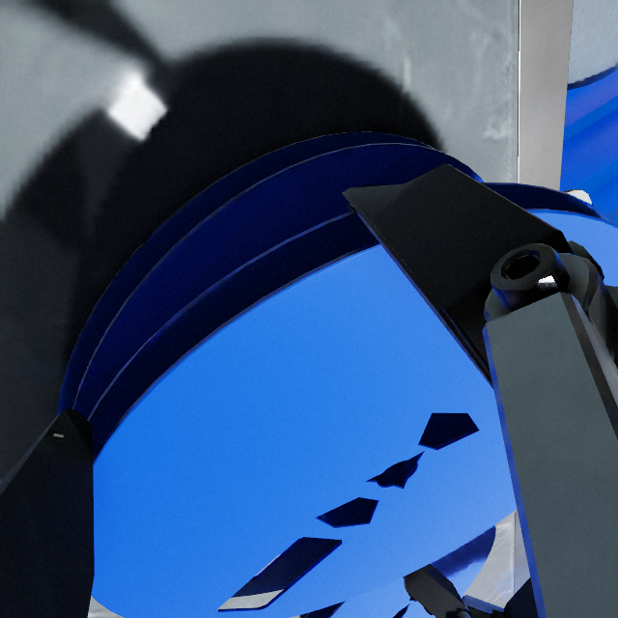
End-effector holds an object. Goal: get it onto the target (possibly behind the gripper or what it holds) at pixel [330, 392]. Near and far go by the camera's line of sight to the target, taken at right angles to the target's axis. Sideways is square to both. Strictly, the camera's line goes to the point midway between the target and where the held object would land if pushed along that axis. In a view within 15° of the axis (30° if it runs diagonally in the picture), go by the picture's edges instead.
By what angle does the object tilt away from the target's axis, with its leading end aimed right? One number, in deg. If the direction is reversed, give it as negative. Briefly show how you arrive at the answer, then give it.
Leading end at [379, 442]
10 mm back along its center line: [394, 469]
If it were straight, that would be at [401, 464]
The difference has a component of 7.8 px left
At about 3.4 px/mm, that's 7.8 / 3.4 = 2.3 mm
Its tail end leans asin(2.3 / 10) = 13° that way, so its leading end points right
Answer: 13
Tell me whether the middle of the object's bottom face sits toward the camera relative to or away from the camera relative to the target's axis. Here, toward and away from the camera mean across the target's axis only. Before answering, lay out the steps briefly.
Leading end at [379, 442], target at [330, 392]
Gap along the axis ≈ 31.6 mm
Pushed straight on, it lands at [322, 380]
Its miss has a component of 13.9 px toward the camera
Scale that way ≈ 1.65 px/mm
Offset = 13.9 / 1.65 = 8.4 mm
Answer: toward
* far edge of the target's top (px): [404, 470]
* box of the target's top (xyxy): [64, 143, 509, 577]
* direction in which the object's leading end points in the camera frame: [-0.36, -0.64, 0.68]
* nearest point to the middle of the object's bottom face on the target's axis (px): [387, 452]
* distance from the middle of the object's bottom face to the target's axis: 8.4 mm
